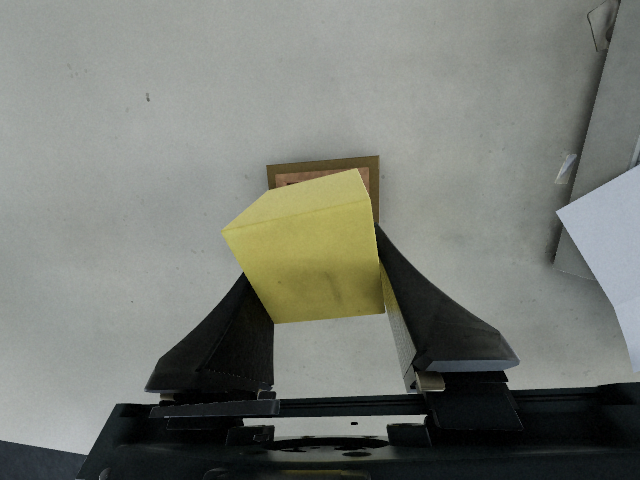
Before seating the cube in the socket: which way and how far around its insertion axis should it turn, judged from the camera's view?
clockwise 9°
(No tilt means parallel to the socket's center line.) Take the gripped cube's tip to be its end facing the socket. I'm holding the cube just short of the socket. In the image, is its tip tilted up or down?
Up
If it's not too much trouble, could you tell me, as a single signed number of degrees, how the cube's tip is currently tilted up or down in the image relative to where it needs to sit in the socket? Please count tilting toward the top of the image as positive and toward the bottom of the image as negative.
+20°
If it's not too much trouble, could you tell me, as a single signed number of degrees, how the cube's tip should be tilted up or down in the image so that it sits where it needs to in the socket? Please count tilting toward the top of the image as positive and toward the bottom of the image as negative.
-20°
